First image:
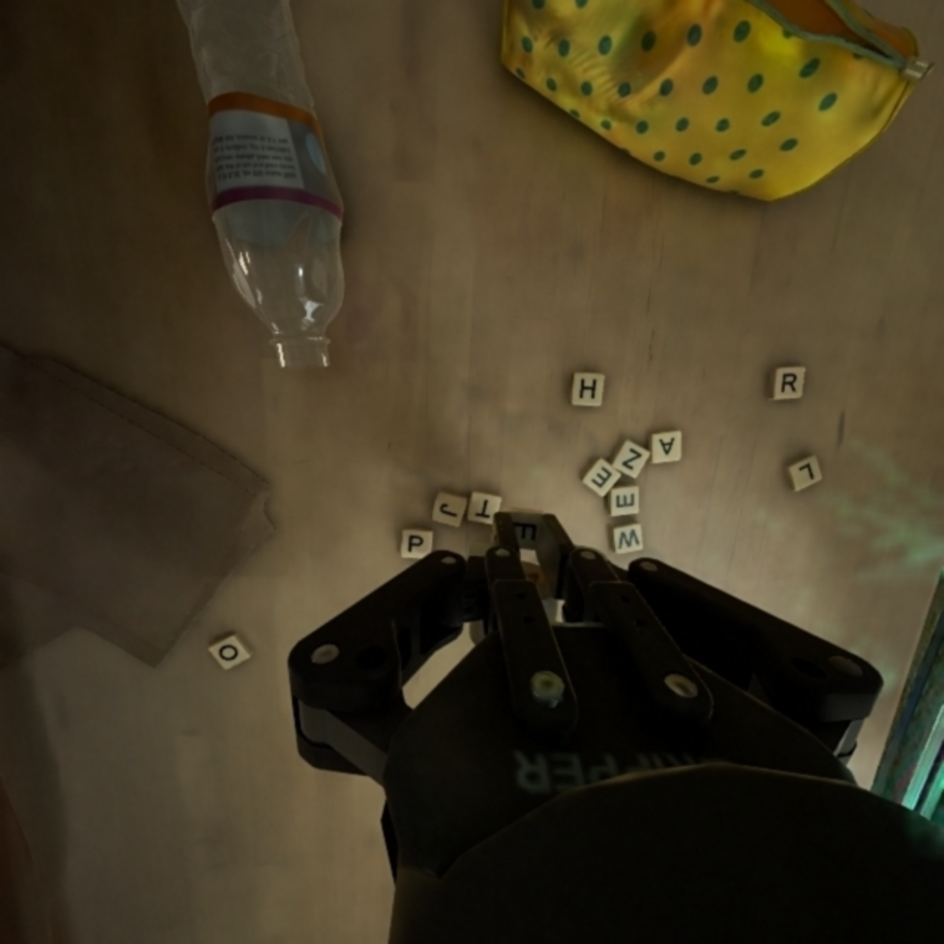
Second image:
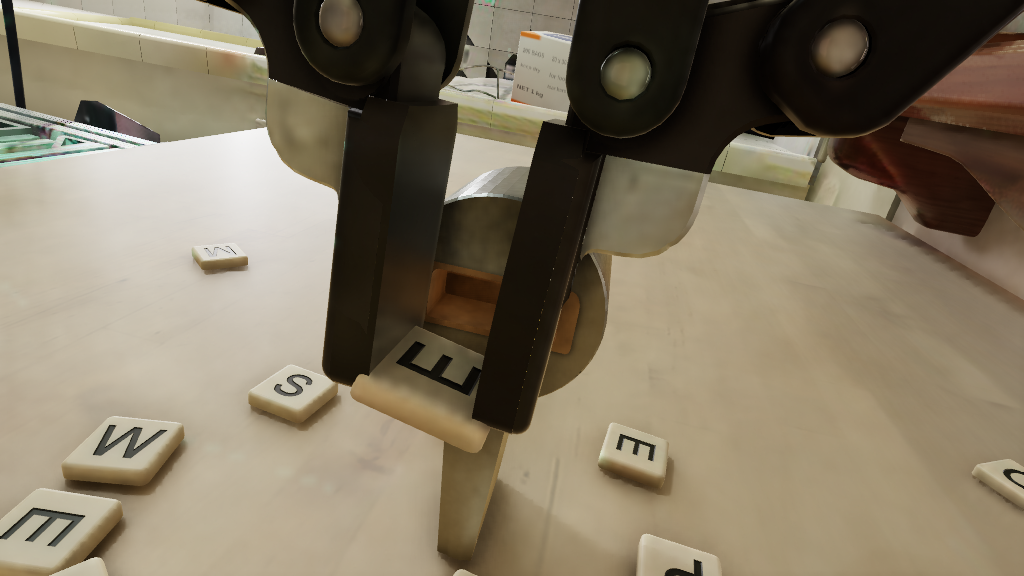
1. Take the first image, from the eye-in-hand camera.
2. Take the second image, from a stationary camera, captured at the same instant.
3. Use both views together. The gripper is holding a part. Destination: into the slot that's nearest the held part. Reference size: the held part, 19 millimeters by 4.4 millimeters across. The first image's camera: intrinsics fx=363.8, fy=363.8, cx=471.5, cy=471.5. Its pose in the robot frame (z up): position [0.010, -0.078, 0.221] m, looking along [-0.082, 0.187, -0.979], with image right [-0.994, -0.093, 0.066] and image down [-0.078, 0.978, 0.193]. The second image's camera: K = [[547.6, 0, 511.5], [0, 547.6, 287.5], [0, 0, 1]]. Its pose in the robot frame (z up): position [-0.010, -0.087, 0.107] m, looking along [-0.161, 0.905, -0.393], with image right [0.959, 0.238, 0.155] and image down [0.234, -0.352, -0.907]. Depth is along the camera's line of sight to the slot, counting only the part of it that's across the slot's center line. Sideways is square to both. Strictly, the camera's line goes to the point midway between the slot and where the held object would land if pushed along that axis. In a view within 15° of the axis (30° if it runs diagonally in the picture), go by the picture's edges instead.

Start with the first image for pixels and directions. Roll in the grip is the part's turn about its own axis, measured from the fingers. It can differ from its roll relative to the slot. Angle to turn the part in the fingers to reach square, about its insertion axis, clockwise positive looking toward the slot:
-9°
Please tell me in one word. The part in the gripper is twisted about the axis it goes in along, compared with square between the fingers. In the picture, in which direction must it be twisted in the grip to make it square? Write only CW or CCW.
CCW
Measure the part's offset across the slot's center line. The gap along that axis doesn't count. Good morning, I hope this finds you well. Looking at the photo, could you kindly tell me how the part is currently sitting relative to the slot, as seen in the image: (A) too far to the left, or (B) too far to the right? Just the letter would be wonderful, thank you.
B
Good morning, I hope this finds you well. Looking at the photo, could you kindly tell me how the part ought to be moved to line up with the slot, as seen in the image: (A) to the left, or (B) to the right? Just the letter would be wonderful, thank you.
A
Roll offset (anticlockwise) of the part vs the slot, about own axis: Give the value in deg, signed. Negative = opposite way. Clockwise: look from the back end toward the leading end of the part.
-12
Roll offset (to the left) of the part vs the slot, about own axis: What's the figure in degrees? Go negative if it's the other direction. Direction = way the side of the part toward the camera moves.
12
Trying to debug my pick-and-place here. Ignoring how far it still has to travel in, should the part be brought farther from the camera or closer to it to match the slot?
Closer
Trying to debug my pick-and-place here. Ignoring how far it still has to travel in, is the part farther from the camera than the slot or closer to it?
Farther
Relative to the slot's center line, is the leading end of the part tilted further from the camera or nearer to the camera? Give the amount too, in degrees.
further, 4 degrees
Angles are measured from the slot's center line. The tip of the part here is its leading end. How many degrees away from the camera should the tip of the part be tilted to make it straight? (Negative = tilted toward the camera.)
-4°
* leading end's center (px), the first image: (521, 547)
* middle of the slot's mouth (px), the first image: (515, 577)
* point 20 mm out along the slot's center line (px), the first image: (518, 537)
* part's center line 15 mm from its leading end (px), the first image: (523, 518)
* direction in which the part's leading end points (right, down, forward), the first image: [-0.05, 0.96, 0.27]
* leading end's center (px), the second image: (456, 354)
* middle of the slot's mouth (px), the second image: (492, 306)
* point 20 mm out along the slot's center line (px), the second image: (462, 359)
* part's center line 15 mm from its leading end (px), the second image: (426, 399)
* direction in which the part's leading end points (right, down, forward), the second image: [0.18, -0.29, 0.94]
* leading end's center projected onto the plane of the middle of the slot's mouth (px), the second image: (478, 318)
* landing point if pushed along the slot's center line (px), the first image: (518, 574)
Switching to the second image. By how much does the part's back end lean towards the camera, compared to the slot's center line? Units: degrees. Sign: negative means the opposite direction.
4
